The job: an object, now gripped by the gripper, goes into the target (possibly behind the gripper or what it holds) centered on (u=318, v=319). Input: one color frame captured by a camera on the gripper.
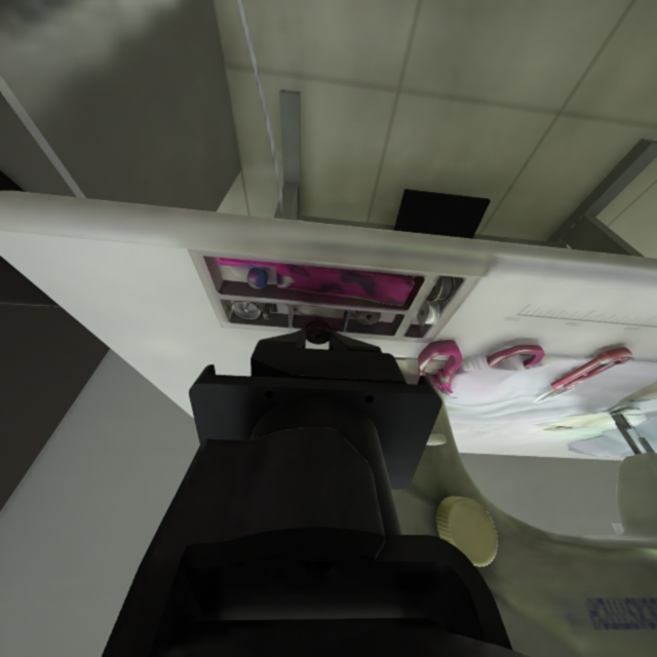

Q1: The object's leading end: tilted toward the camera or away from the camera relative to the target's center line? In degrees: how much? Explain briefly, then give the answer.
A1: If it were straight, the object would be seen about 53° from end-on
It's seen about 47° from end-on
Its tail end leans 53 - 47 = 6° toward the camera, so its leading end points away from the camera
=> 6° away
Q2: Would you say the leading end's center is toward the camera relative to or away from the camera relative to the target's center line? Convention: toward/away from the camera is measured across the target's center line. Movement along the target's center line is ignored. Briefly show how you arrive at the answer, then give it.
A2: Leading end at (318,328), target at (318,319)
Gap along the axis ≈ 3.6 mm
Pushed straight in, it lands at (318,325)
Its miss has a component of 5.9 px away from the camera
Scale that way ≈ 0.76 px/mm
Offset = 5.9 / 0.76 = 7.8 mm
=> Away
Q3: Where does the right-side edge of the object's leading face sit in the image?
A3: (330,329)
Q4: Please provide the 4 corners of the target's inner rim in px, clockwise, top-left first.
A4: (290,304), (348,309), (343,332), (291,328)
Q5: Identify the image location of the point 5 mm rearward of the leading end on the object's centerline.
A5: (318,333)
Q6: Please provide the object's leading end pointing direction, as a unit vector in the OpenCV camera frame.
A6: [0.01, -0.73, 0.68]
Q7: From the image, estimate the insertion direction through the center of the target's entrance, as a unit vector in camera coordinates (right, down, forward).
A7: [0.03, -0.80, 0.60]
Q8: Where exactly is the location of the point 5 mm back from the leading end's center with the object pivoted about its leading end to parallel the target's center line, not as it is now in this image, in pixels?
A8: (318,333)
